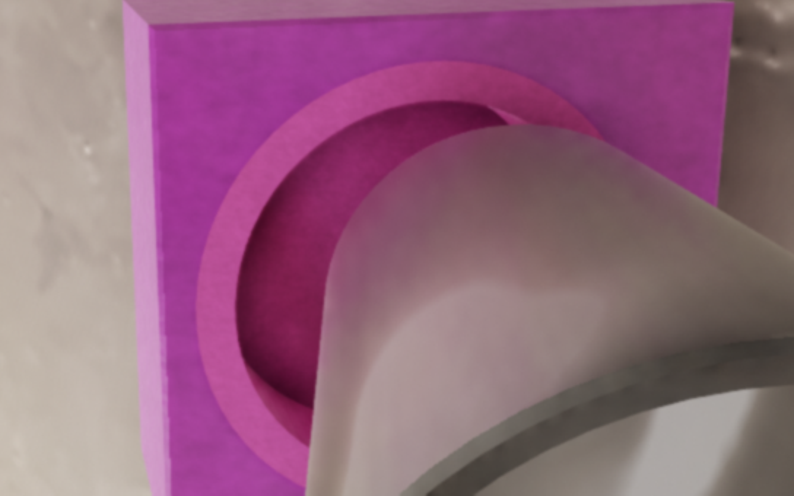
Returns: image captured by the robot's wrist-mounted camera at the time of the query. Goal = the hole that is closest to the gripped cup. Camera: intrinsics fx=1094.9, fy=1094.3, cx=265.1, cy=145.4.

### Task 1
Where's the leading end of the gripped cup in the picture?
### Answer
(504, 290)
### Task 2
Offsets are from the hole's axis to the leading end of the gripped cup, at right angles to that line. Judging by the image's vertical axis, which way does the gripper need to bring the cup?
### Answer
Down
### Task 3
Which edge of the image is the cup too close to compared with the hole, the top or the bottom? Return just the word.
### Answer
top
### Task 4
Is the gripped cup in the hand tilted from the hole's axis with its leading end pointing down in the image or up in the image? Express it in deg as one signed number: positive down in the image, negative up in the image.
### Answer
-4
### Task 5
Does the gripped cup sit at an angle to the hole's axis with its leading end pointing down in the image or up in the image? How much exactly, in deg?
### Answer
up, 4°
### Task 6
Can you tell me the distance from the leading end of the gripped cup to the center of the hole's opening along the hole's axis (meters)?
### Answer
0.0088 m
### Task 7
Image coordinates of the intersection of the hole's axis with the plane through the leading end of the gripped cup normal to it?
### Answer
(447, 312)
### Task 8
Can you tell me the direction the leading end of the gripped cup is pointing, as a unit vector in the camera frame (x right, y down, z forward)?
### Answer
[0.00, -0.29, 0.96]
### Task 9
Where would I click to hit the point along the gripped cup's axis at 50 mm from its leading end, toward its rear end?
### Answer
(590, 463)
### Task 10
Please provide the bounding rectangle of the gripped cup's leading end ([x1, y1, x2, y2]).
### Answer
[329, 122, 679, 443]
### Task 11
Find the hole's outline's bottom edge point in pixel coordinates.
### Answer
(422, 472)
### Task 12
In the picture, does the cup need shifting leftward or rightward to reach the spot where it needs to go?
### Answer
It needs shifting leftward.
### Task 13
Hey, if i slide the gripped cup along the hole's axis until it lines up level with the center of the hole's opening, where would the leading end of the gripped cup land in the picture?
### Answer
(482, 272)
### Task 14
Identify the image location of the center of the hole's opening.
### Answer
(428, 294)
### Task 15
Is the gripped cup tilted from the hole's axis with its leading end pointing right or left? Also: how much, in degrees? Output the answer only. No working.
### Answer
right, 12°
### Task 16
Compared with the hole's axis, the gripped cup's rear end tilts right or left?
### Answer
left
